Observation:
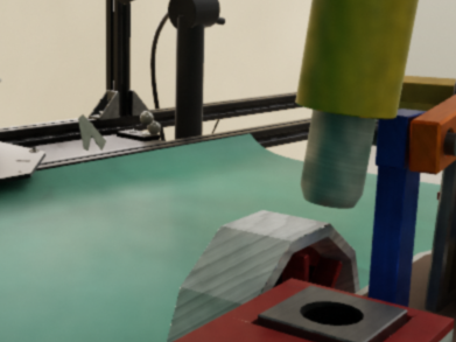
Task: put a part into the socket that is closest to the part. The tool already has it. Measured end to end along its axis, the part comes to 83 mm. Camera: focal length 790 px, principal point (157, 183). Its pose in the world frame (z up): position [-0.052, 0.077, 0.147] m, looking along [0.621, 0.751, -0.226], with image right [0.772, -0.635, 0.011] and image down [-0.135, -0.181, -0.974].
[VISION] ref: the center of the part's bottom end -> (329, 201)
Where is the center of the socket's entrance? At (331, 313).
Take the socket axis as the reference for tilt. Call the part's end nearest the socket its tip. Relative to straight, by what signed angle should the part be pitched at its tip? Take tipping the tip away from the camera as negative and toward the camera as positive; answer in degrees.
-2°
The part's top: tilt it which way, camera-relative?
Toward the camera.
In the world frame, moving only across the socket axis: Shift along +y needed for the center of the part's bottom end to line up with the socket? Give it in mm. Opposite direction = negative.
-1.4
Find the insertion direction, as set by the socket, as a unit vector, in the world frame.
[0.00, 0.00, -1.00]
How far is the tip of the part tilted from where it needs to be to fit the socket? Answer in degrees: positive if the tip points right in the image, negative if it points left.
-6°
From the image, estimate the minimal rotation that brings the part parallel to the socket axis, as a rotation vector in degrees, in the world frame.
[-4, -5, 0]
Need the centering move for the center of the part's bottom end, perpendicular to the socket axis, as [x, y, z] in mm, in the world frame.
[1.7, -1.4, 0.0]
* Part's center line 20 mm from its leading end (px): (344, 114)
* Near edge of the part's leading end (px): (328, 207)
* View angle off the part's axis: 78 deg
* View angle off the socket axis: 68 deg
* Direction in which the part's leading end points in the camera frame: [-0.12, 0.97, 0.22]
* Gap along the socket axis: 27.0 mm
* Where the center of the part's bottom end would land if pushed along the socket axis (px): (322, 313)
